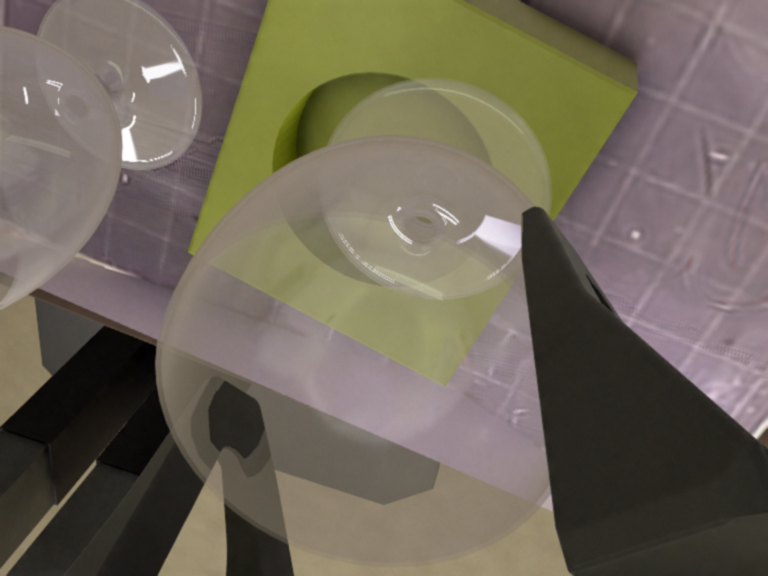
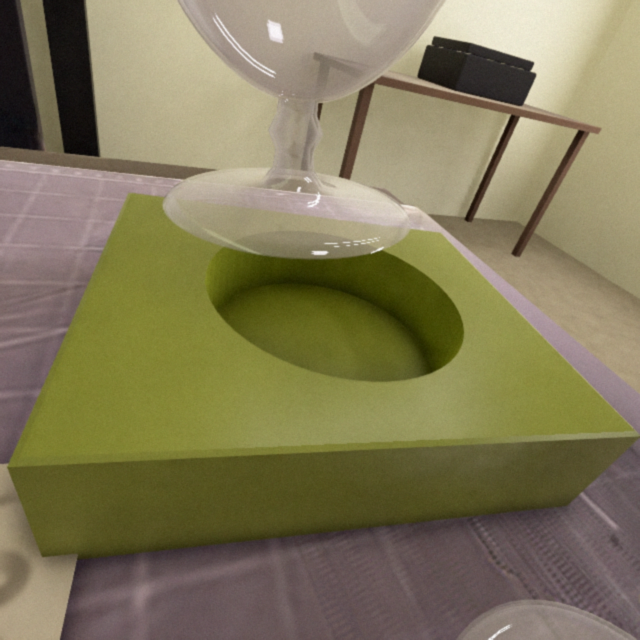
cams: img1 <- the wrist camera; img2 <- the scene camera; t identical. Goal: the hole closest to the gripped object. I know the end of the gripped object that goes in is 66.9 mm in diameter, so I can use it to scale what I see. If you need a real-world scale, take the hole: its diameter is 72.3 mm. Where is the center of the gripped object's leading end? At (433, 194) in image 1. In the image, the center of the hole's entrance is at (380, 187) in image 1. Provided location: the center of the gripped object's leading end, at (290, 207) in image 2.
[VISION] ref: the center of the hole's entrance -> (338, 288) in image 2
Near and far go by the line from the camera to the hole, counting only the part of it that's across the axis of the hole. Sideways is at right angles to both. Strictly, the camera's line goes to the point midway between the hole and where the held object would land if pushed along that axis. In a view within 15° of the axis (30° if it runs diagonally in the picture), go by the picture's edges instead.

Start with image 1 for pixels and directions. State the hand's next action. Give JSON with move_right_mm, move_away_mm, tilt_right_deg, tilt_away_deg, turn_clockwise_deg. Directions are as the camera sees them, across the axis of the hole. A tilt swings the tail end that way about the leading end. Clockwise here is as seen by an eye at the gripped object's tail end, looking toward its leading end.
{"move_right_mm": -14.8, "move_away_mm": 15.2, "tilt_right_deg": -3, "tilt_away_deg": 6, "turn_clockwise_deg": 0}

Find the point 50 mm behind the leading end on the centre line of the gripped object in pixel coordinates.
(407, 269)

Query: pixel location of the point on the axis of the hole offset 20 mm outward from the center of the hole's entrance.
(362, 214)

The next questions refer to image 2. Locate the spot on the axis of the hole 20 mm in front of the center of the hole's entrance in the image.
(357, 222)

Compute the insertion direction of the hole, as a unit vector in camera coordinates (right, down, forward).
[-0.21, 0.79, 0.57]

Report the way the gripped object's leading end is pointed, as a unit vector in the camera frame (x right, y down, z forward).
[-0.10, 0.82, 0.56]

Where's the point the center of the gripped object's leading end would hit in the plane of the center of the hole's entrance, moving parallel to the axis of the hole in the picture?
(281, 256)

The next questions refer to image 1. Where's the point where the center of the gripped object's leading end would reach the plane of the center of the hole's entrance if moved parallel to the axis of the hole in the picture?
(443, 174)
